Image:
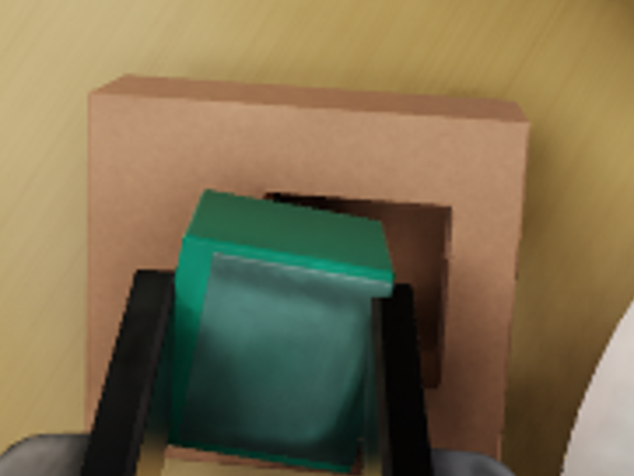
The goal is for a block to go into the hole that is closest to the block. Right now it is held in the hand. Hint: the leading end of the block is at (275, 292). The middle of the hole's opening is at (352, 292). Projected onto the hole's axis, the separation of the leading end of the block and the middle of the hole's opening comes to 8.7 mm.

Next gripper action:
Swing the block's rear end 6° to the left, pivoting on its leading end. Turn it 9° anticlockwise, as seen from its rear end. Move the block 14.2 mm to the right. Then slide it straight in.

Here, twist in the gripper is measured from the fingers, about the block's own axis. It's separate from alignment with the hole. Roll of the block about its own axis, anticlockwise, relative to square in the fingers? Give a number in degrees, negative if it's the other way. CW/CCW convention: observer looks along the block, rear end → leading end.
-8

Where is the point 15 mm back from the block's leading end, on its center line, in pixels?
(272, 330)

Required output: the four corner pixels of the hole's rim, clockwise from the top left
(263, 191), (455, 206), (440, 390), (255, 374)

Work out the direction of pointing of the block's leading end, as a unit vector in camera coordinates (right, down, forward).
[-0.05, -0.15, 0.99]

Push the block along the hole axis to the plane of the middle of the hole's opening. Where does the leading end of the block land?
(282, 273)

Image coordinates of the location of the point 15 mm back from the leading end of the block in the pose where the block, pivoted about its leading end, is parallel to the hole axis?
(262, 329)
